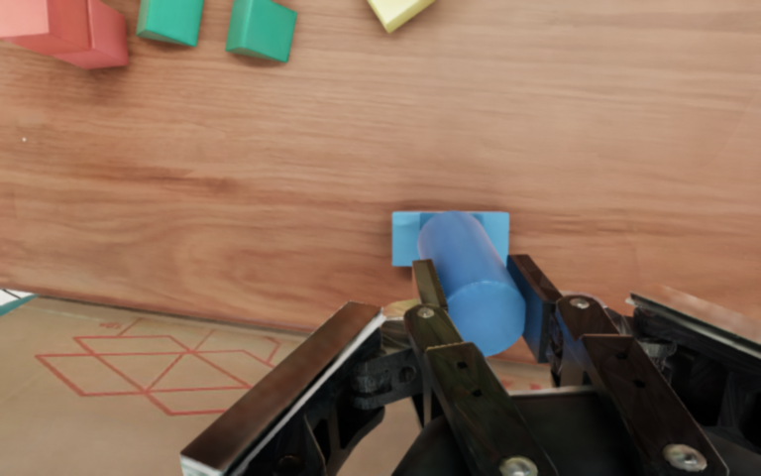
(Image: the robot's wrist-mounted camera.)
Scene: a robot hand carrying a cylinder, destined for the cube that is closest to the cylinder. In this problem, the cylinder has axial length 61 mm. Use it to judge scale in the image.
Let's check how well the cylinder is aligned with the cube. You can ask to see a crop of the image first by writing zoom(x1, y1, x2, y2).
zoom(360, 160, 550, 350)
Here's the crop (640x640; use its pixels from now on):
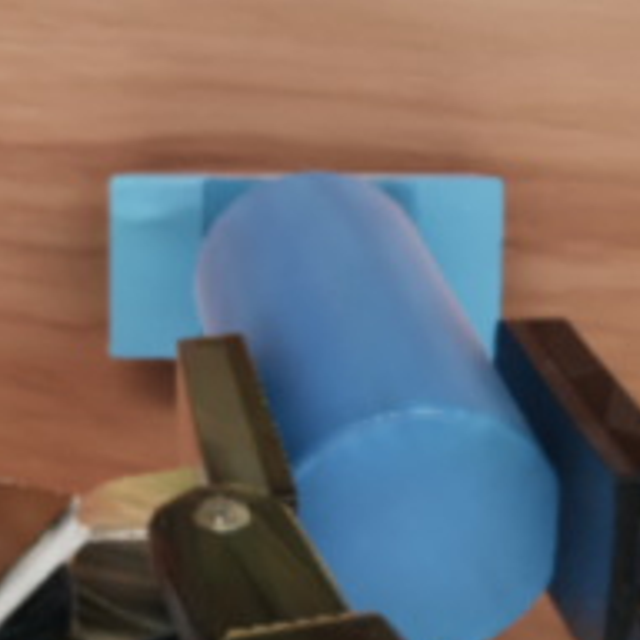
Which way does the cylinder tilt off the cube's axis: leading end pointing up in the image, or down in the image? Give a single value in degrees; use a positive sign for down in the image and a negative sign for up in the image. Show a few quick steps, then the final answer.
Leading end at (307,275)
50 mm back along its center line: (388,481)
If it were straight, that would be at (321,313)
The difference has a component of 172.3 px down in the image
At about 9.85 px/mm, that's 172.3 / 9.85 = 17.5 mm
Its tail end leans asin(17.5 / 50) = 20° that way, so its leading end points up in the image
Final answer: -20
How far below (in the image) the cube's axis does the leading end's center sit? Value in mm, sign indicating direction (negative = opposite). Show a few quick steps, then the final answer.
Leading end at (307,275), cube at (307,290)
Gap along the axis ≈ 7.0 mm
Pushed straight on, it lands at (305,271)
Its miss has a component of 19.1 px up in the image
Scale that way ≈ 7.37 px/mm
Offset = 19.1 / 7.37 = 2.6 mm
Final answer: -2.6
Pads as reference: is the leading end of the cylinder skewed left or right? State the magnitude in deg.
0 degrees
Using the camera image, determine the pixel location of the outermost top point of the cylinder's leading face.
(315,168)
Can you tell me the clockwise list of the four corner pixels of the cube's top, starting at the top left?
(201,176), (420,180), (413,405), (196,397)
